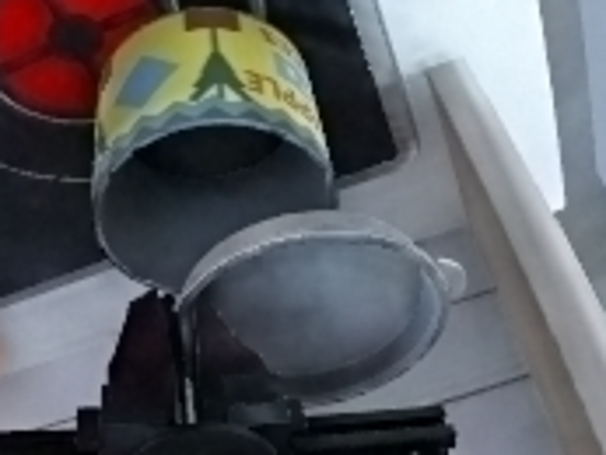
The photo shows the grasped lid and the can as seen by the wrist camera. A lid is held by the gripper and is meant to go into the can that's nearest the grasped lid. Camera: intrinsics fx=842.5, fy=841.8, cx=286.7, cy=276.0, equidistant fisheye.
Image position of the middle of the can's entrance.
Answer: (216, 216)

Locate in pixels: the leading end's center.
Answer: (305, 299)

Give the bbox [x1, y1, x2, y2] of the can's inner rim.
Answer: [99, 125, 329, 293]

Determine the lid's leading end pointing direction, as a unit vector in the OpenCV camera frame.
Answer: [-0.13, -0.75, 0.65]

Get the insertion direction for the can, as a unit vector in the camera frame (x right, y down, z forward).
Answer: [-0.13, -0.74, 0.66]

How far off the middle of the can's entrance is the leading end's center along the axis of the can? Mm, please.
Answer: 29 mm

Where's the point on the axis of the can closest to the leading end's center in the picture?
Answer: (225, 303)

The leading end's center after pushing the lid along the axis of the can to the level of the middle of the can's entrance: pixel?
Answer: (289, 214)

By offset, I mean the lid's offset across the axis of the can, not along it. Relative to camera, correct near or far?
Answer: Near

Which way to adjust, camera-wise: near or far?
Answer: Near.

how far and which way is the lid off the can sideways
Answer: 18 mm right
